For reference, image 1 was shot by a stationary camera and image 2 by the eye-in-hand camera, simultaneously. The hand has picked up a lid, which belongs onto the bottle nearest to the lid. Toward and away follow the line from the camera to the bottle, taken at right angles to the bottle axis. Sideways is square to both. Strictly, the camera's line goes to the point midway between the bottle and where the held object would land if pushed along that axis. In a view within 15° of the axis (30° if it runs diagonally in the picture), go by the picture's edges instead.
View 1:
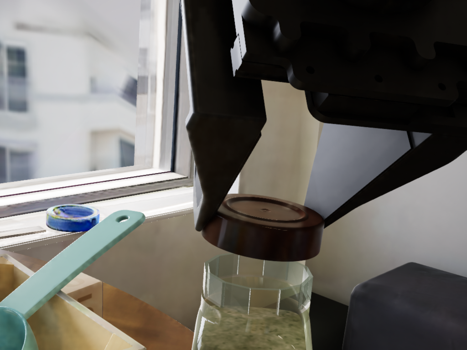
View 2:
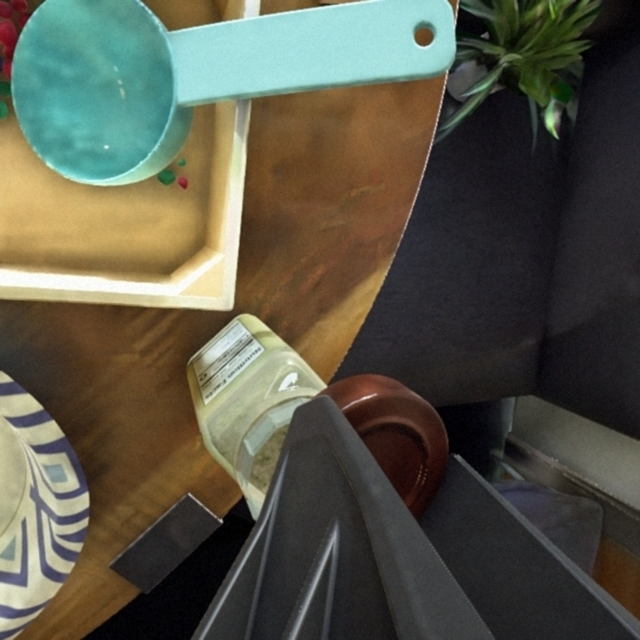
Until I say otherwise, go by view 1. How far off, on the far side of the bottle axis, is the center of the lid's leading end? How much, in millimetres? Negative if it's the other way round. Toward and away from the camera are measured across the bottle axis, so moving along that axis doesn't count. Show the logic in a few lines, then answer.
View 1: leading end at (260, 240), bottle at (258, 269)
View 2: leading end at (355, 451), bottle at (310, 474)
Let g be the gap along the axis, d the offset away from view 1's camera, and s the offset to the right in view 1
s ≈ -0.2 mm
In view 1 it looks 10.9 mm out along the axis: 0.94 g + 0.34 d = 10.9
In view 2 it looks 13.4 mm across the axis (right is positive): 0.99 d + 0.16 s = 13.4
Solving: g = 6.7 mm, d = 13.6 mm
So: 13.6
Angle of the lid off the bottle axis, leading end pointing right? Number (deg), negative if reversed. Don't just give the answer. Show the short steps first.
Leading end at (260, 240)
10 mm back along its center line: (264, 214)
If it were straight, that would be at (262, 214)
The difference has a component of 1.8 px right
At about 2.7 px/mm, that's 1.8 / 2.7 = 0.7 mm
Its rear end leans asin(0.7 / 10) = 4° that way, so its leading end points left
So: -4
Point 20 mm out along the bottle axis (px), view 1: (263, 215)
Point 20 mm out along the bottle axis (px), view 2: (337, 516)
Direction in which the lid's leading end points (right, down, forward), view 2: [-0.39, -0.24, 0.89]
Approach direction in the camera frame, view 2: [-0.35, -0.20, 0.92]
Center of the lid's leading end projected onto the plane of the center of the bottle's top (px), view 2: (346, 440)
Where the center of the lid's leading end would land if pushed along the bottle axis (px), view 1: (258, 257)
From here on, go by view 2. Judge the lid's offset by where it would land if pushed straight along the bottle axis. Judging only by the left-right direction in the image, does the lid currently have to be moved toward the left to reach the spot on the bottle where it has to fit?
Yes
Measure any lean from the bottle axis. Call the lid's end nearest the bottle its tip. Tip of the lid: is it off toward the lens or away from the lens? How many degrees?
Toward the lens, 4°
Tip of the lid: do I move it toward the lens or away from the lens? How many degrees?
Away from the lens, 4°
